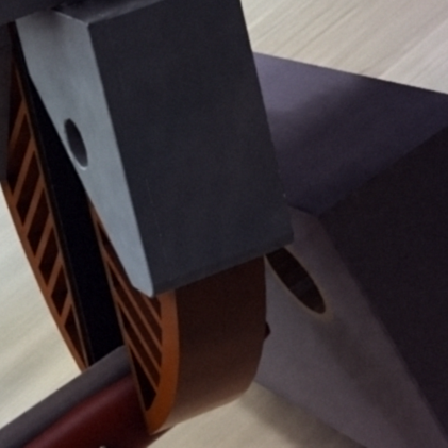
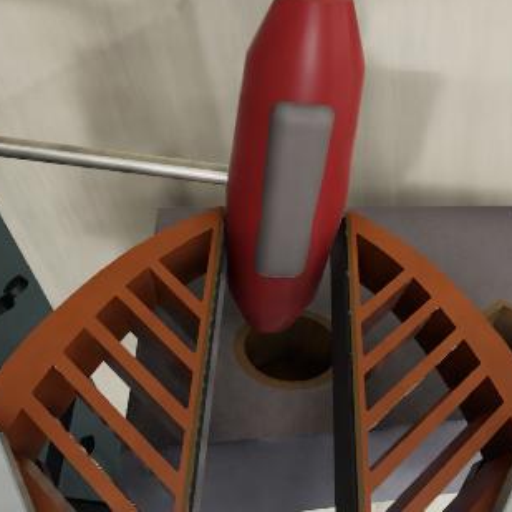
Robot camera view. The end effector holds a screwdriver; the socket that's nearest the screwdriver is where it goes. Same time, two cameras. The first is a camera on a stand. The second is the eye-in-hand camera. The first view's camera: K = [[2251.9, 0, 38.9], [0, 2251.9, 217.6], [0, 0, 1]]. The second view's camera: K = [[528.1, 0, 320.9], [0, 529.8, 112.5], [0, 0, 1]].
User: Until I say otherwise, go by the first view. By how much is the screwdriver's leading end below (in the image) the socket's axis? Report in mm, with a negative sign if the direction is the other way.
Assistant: 2.4
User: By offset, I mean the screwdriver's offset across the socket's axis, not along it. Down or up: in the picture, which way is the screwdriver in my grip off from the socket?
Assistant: down
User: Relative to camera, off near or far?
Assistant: Near
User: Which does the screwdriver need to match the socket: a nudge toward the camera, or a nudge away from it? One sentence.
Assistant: It needs a nudge away from the camera.
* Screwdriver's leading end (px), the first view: [259, 312]
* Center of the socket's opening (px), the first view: [292, 274]
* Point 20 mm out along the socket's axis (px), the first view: [216, 328]
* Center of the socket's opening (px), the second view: [291, 346]
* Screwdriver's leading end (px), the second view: [267, 319]
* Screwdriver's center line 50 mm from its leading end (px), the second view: [292, 159]
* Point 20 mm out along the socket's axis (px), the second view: [299, 295]
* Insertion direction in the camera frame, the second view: [-0.13, 0.84, 0.53]
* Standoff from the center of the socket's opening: 11.9 mm
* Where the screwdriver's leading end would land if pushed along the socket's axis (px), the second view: [264, 348]
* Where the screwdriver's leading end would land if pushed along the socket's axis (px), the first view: [305, 279]
